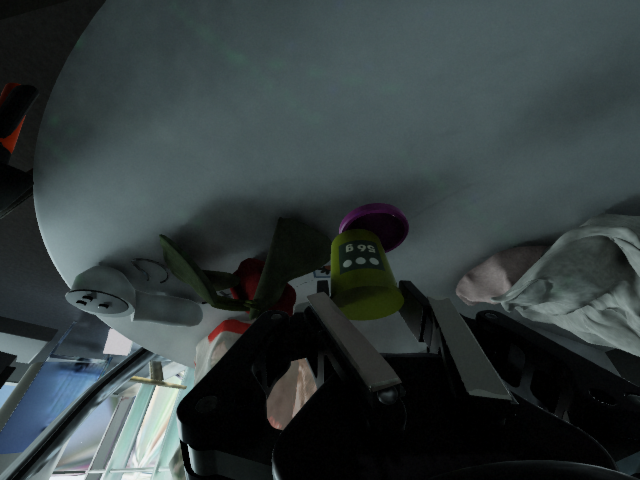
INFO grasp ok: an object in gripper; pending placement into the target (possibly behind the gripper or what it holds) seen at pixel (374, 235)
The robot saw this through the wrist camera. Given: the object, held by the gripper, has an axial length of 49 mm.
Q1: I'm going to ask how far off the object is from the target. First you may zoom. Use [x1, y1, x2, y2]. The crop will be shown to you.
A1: [300, 150, 480, 330]
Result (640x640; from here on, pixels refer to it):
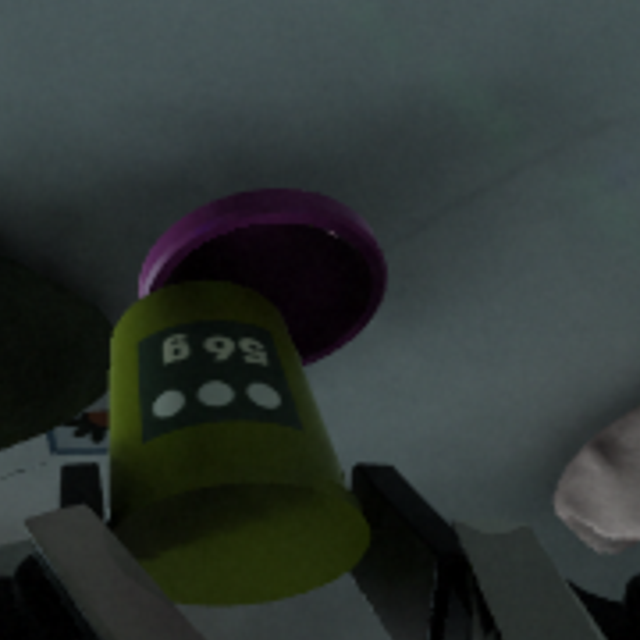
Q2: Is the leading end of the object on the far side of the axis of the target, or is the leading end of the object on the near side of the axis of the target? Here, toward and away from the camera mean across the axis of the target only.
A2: Far side
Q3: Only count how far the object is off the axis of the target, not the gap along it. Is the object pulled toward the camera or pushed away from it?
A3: pushed
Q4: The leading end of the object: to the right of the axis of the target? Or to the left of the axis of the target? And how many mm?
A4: Left, 14.7 mm
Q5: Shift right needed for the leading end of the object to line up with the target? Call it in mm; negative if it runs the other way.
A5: 14.7
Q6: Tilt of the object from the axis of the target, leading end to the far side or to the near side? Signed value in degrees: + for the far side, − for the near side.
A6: -1
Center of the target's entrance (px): (263, 302)
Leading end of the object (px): (197, 338)
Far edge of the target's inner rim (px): (271, 366)
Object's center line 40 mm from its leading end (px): (218, 504)
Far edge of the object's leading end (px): (208, 388)
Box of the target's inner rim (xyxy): [160, 224, 368, 367]
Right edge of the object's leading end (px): (285, 324)
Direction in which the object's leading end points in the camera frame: [0.00, -0.75, 0.66]
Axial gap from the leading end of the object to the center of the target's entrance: 0.6 mm
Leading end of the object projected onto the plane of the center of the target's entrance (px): (196, 336)
